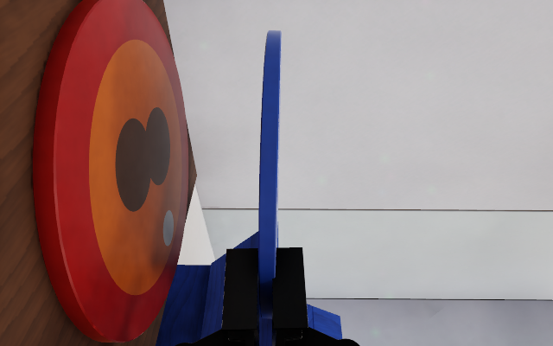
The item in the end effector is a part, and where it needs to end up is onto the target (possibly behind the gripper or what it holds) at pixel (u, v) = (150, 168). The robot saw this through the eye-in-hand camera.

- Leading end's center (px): (266, 174)
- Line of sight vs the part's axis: 88°
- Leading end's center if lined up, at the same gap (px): (264, 168)
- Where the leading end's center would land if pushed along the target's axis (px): (170, 173)
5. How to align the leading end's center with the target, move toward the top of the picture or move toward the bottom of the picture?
Up
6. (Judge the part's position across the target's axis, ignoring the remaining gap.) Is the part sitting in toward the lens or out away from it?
out
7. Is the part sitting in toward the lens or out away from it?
out
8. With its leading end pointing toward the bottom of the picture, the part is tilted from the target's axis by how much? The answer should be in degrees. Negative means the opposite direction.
-1
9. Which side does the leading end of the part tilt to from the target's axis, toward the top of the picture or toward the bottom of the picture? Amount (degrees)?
1° up
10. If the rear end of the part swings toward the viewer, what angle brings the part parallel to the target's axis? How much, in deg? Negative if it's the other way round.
0
